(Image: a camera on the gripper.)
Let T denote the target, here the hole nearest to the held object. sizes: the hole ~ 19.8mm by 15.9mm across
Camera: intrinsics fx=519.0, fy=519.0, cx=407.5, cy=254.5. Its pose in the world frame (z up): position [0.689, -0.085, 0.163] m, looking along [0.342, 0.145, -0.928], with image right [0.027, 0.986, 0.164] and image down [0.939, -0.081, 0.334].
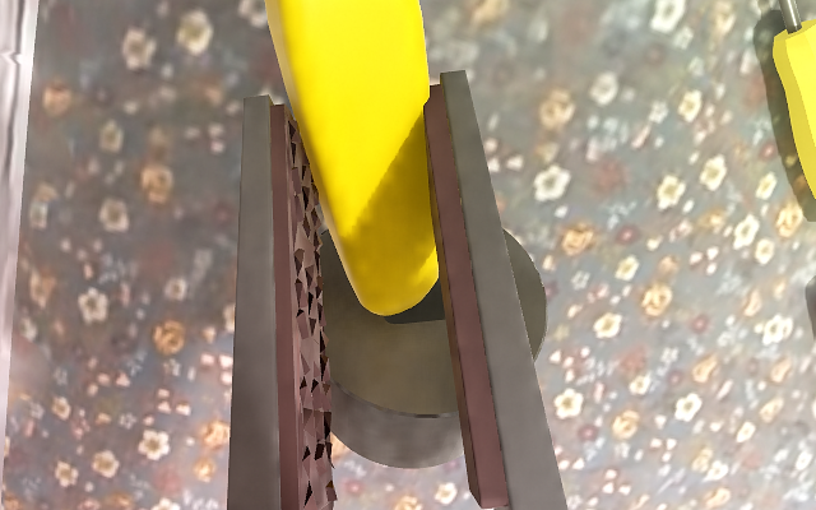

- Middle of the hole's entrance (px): (422, 290)
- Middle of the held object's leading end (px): (395, 293)
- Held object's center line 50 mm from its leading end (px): (357, 88)
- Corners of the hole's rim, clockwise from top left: (376, 266), (457, 259), (471, 316), (384, 325)
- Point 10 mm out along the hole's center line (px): (426, 266)
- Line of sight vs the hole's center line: 32°
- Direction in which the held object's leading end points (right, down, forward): [0.09, 0.63, 0.77]
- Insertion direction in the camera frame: [-0.07, 0.58, 0.81]
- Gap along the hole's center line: 0.007 m
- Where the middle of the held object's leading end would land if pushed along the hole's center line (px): (394, 308)

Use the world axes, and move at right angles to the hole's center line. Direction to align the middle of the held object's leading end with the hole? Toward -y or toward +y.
+y

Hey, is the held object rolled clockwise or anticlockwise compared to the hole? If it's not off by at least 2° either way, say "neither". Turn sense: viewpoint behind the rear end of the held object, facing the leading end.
Anticlockwise

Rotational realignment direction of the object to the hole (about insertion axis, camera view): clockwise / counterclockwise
clockwise

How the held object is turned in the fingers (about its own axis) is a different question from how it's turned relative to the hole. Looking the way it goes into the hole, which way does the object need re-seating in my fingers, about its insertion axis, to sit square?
Clockwise

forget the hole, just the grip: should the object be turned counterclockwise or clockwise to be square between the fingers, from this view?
clockwise

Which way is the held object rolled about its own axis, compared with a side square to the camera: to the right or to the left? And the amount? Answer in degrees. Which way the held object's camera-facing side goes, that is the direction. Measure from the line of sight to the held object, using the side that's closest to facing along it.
Right, 15°

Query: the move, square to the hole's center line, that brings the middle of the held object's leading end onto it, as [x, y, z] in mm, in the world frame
[-2.3, 7.2, -3.3]

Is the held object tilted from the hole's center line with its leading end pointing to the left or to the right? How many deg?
Right, 9°

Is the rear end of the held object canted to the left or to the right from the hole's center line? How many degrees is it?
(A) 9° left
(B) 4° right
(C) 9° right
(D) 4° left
A

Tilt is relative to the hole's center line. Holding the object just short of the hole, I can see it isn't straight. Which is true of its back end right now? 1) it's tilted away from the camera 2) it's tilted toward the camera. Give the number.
1

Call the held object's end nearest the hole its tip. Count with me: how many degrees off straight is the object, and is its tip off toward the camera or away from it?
2 degrees, toward the camera.

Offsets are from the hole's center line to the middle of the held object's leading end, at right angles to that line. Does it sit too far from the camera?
No.

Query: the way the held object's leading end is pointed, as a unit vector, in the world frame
[0.86, 0.15, -0.49]

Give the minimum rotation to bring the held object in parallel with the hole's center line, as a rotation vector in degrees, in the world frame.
[-5, 5, -7]
